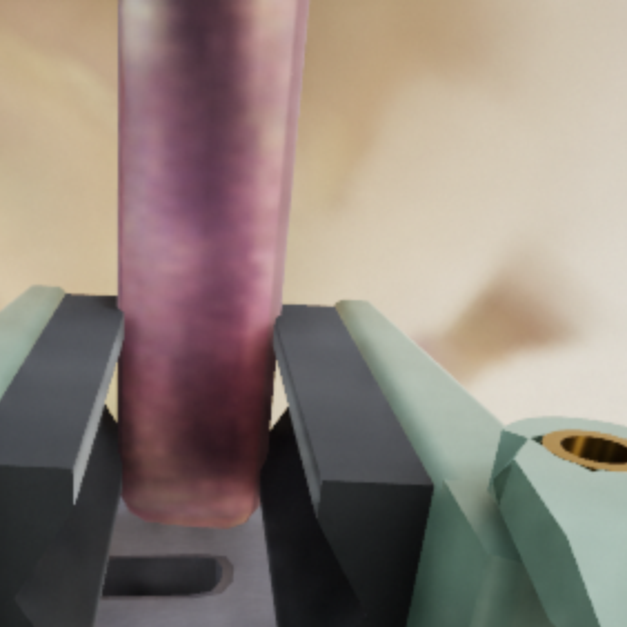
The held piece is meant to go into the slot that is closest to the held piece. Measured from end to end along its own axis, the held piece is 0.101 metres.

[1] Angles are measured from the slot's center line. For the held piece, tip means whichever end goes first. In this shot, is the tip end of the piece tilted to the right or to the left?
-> It's tilted to the left.

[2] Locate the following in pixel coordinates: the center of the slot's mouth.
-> (150, 576)

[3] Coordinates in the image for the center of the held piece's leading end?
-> (193, 520)

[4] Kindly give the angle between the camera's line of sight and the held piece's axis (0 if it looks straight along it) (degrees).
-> 63

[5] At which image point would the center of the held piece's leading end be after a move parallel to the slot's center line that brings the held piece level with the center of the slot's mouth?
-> (195, 573)

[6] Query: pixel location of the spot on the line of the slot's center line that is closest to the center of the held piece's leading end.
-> (146, 523)
